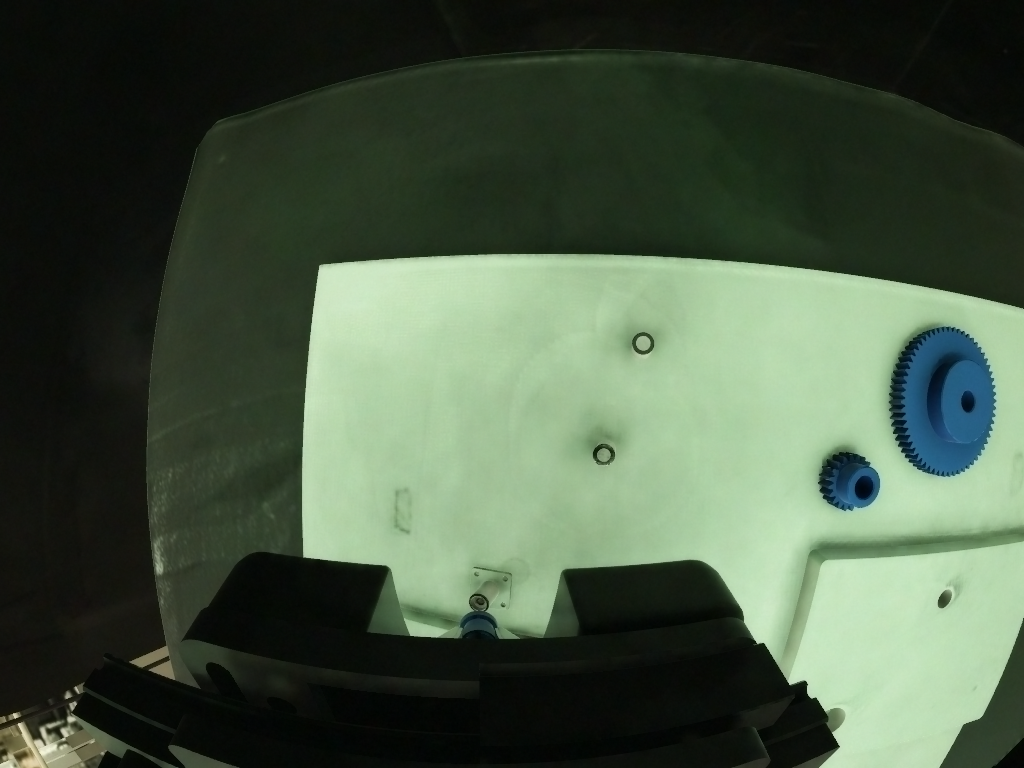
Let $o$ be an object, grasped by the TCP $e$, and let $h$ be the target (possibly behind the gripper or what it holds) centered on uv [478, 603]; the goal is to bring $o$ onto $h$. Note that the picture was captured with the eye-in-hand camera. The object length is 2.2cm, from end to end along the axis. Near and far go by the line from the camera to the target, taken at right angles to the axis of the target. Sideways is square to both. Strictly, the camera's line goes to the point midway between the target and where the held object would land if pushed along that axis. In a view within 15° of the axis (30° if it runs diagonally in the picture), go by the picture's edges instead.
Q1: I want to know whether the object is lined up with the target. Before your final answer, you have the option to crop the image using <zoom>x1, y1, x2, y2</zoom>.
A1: <zoom>430, 570, 530, 670</zoom>
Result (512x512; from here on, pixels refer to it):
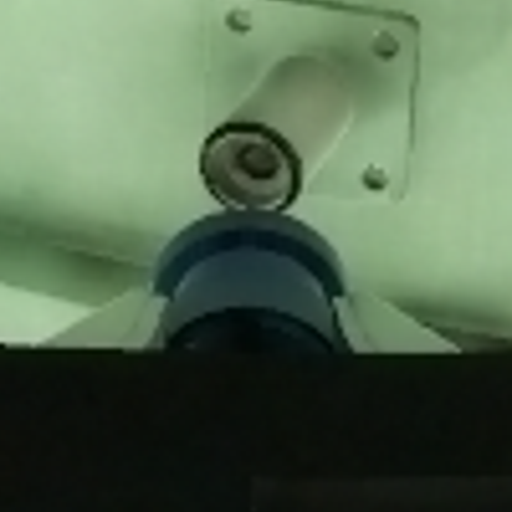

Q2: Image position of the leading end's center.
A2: (249, 289)

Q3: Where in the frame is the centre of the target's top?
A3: (249, 172)

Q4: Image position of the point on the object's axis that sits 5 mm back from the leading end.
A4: (249, 321)

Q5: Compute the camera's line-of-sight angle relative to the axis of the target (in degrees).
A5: 32

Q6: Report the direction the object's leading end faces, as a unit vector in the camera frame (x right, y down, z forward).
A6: [-0.06, 0.05, 1.00]

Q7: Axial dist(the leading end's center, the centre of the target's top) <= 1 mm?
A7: No

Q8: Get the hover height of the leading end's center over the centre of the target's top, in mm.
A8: 10

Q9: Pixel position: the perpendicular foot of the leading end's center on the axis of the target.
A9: (206, 225)

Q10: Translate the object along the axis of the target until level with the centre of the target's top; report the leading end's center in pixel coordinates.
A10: (290, 233)

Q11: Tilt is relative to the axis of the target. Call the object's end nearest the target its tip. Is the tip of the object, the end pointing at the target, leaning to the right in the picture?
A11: No

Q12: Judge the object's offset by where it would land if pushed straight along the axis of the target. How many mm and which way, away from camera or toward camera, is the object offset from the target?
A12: 2 mm away from the camera.

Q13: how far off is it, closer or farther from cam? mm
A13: farther, 2 mm

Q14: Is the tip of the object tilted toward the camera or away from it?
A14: away

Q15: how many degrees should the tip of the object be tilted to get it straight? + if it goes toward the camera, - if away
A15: +10°
